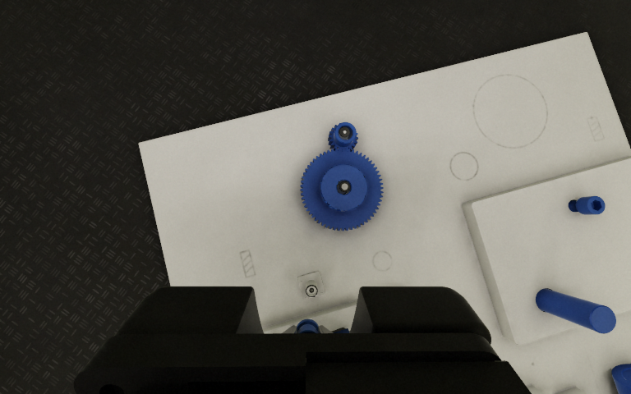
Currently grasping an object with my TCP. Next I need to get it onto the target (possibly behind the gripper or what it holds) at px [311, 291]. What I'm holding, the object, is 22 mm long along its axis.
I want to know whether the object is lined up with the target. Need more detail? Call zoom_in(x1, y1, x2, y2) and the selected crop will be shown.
zoom_in(250, 270, 360, 380)
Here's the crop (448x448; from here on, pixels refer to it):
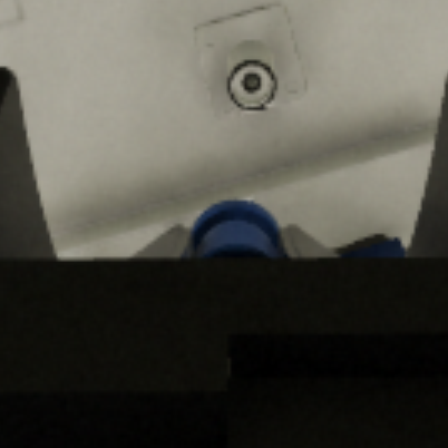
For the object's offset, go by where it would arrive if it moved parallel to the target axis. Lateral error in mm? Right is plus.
-3 mm
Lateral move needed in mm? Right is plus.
3 mm
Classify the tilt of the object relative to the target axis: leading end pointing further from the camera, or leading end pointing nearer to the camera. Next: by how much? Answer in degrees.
Can't tell exactly from this view: probably between 16 deg nearer and 16 deg further. I'd look again from closer, or from another side.
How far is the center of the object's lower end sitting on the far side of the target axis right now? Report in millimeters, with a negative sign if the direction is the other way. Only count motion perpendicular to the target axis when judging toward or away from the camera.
17
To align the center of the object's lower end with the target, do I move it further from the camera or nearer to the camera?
nearer
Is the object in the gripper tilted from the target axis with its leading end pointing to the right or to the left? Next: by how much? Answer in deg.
Unclear from this view: somewhere between 17 deg left and 15 deg right. I'd look again from closer, or from another side.
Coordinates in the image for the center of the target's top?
(252, 86)
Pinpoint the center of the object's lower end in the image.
(235, 249)
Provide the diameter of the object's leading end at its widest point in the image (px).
104 px
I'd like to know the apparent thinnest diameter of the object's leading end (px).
99 px
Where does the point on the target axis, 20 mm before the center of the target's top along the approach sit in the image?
(254, 123)
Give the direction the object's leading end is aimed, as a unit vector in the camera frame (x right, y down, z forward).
[-0.03, 0.10, 0.99]
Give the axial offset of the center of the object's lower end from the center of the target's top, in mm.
22 mm
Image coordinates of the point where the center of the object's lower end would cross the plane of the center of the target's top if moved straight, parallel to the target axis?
(235, 192)
